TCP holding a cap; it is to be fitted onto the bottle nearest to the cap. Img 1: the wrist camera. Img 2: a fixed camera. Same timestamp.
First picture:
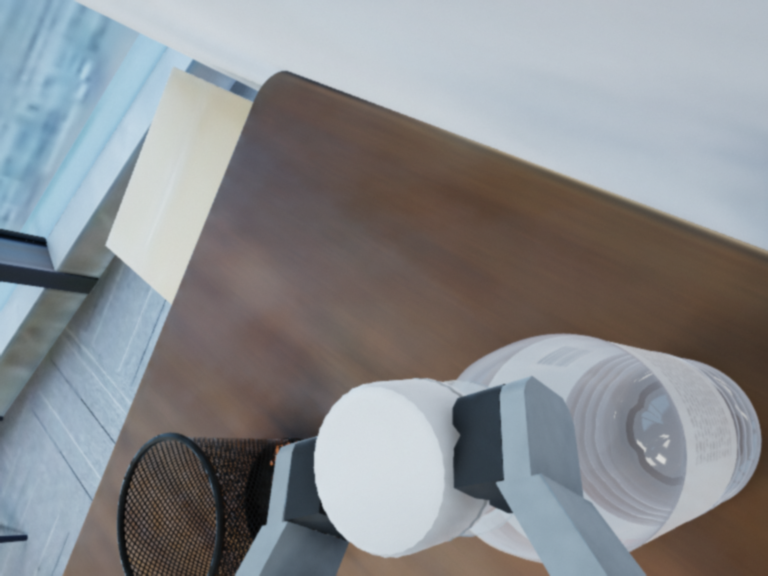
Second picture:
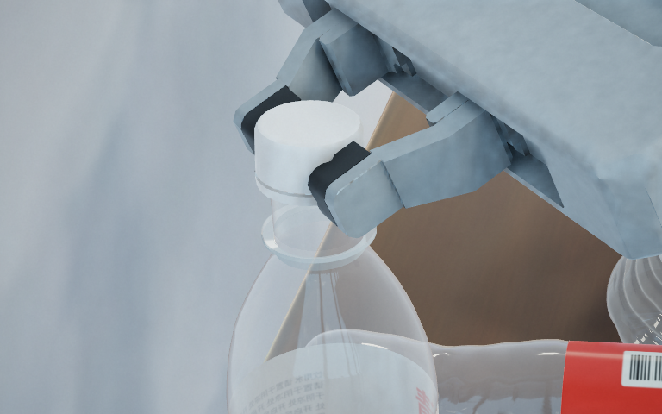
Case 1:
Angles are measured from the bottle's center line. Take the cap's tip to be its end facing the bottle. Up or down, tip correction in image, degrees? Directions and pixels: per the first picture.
Down 3°
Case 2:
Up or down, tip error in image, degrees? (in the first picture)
Up 3°
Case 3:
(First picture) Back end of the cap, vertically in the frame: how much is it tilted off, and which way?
3°, down
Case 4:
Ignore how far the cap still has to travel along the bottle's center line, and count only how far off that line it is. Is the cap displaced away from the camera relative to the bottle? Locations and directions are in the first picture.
No
